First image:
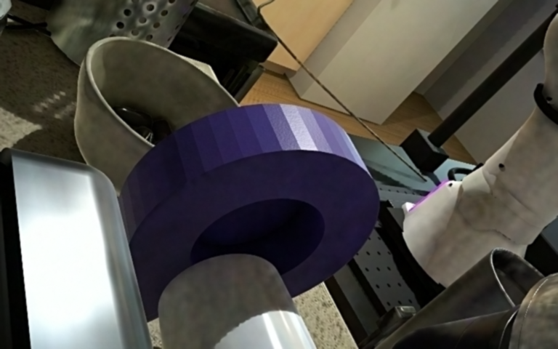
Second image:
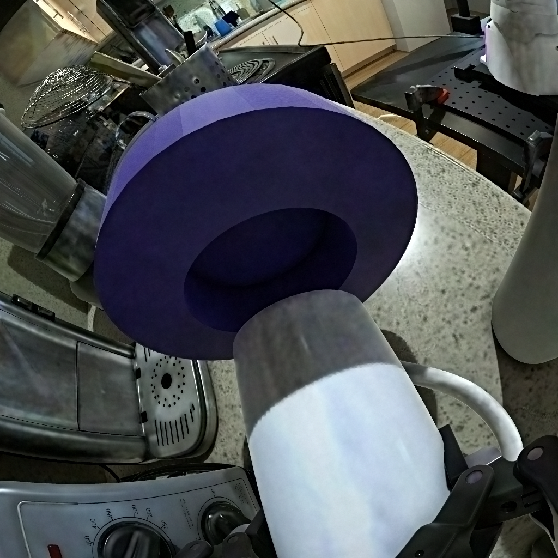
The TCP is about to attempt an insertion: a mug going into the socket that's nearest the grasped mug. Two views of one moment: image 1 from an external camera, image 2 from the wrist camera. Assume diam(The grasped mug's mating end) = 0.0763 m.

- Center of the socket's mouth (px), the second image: (275, 283)
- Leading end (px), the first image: (219, 291)
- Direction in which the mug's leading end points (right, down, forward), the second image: [-0.28, -0.74, 0.62]
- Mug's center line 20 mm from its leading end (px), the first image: (227, 320)
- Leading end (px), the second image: (298, 330)
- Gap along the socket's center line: 9 mm
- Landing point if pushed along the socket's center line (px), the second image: (292, 316)
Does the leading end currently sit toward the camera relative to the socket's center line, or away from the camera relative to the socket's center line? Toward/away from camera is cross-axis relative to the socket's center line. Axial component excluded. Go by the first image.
Away
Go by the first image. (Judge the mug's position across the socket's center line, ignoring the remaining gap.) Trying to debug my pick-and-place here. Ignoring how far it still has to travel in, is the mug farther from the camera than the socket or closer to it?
Farther
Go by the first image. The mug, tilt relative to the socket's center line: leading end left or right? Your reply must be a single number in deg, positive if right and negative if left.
-1.1
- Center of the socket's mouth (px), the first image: (259, 245)
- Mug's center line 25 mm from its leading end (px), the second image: (314, 372)
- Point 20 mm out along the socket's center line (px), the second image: (292, 321)
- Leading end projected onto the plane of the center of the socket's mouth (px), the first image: (215, 278)
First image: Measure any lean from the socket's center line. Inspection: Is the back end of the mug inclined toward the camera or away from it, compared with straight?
The back end is inclined 3.3° toward the camera.
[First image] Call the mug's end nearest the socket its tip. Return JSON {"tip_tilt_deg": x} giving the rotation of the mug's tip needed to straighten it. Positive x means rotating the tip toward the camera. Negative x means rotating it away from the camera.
{"tip_tilt_deg": 3.3}
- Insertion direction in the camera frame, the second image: [-0.33, -0.75, 0.58]
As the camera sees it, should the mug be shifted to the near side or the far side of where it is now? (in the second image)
the near side
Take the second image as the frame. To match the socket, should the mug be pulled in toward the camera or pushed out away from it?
Pulled in
